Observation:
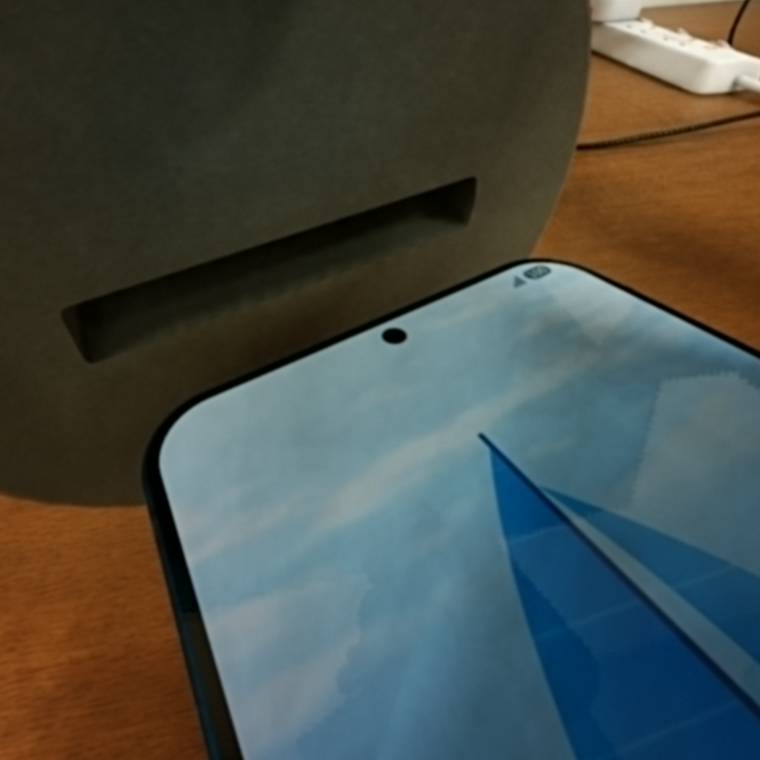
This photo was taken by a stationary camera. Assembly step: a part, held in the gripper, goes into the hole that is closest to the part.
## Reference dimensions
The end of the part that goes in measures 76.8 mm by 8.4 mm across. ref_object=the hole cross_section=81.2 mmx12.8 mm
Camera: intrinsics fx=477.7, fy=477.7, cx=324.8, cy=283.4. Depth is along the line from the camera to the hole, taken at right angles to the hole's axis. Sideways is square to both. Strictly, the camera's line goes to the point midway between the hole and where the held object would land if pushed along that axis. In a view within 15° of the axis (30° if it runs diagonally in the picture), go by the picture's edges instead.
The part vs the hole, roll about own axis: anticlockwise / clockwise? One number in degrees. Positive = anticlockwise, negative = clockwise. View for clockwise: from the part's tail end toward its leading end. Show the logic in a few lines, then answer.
Across its leading end, its midline runs from (184, 414) to (523, 271)
Matched to the hole, that would run from (185, 416) to (523, 270)
So it's rolled about 1° clockwise
Answer: -1
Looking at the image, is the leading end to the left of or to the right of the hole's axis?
right
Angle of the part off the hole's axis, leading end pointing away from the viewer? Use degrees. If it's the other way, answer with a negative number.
6
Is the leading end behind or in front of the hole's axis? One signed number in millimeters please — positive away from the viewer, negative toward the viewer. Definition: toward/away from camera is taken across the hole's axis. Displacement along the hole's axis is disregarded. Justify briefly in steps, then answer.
Leading end at (377, 333), hole at (304, 259)
Gap along the axis ≈ 20.4 mm
Pushed straight in, it lands at (320, 265)
Its miss has a component of 14.6 px away from the viewer
Scale that way ≈ 3.82 px/mm
Offset = 14.6 / 3.82 = 3.8 mm
Answer: 3.8
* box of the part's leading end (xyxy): [177, 252, 526, 433]
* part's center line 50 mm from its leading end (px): (706, 657)
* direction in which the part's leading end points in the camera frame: [-0.46, -0.46, 0.76]
